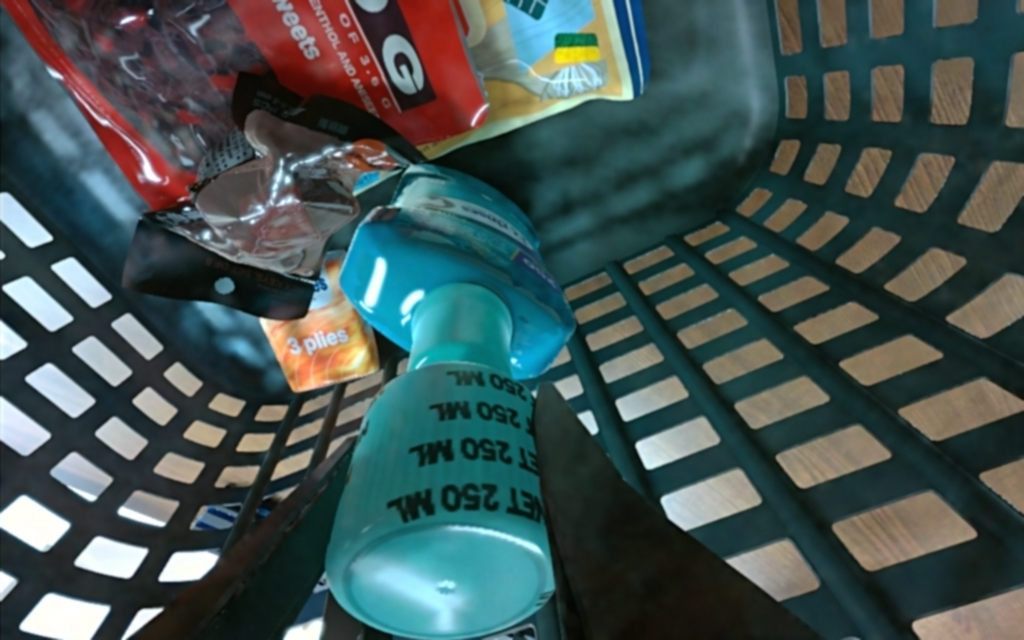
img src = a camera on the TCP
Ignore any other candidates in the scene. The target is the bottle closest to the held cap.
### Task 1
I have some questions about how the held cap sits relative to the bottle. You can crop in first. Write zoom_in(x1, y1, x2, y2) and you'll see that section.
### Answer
zoom_in(170, 180, 630, 640)
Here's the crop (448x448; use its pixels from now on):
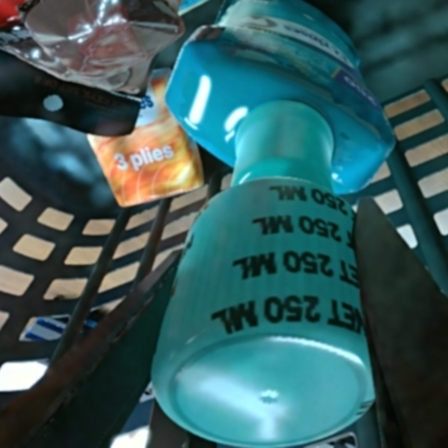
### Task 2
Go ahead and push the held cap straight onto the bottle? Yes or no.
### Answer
No. Swing the held cap's back end 2 degrees closer to the camera, pivoting on its leading end. Move the held cap 2.6 mm farther from the camera. Then slide it straight on.
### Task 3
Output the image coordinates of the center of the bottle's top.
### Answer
(282,207)
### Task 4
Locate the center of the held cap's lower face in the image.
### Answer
(279,243)
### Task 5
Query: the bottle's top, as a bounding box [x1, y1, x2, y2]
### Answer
[227, 161, 335, 247]
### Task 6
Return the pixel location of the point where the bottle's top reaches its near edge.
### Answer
(284,161)
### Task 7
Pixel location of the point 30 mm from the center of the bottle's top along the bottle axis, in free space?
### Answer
(277,319)
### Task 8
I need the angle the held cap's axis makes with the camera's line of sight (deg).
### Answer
44
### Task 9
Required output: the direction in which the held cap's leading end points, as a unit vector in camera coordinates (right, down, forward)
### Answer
[-0.06, -0.49, 0.87]
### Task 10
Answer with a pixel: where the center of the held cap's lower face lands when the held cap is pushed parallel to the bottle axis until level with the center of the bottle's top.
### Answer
(281,197)
